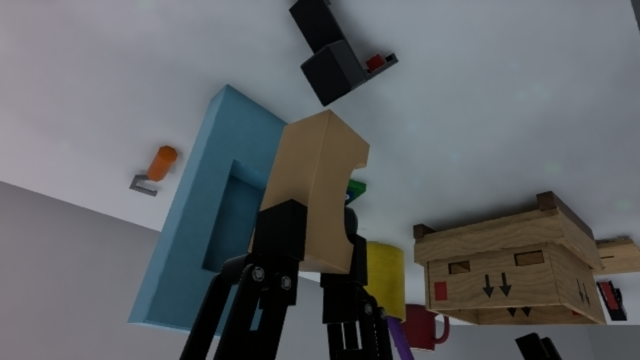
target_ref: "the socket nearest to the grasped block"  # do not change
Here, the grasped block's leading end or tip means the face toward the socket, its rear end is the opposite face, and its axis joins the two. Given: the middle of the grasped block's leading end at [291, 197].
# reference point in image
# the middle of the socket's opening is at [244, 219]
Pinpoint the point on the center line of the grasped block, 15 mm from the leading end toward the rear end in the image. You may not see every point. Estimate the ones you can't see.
[315, 193]
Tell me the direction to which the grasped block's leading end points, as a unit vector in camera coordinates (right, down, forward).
[-0.73, 0.15, 0.67]
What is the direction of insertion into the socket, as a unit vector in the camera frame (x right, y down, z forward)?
[-0.68, 0.29, 0.67]
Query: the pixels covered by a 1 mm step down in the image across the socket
1.9
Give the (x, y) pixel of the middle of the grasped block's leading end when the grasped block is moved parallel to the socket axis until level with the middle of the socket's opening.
[246, 215]
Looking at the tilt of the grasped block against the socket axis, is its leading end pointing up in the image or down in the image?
Up
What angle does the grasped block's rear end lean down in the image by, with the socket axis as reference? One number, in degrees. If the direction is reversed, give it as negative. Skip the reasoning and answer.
9
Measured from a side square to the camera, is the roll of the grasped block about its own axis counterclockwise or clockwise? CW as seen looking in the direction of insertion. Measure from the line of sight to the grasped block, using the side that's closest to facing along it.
Clockwise
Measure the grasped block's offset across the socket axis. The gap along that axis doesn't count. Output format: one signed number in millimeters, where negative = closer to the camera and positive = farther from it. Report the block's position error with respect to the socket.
2
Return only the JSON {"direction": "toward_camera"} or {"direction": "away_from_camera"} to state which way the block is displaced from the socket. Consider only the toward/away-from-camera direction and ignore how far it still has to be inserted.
{"direction": "away_from_camera"}
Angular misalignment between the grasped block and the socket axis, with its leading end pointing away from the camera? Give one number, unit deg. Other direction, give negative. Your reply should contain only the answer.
0
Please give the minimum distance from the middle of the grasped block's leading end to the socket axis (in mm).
2
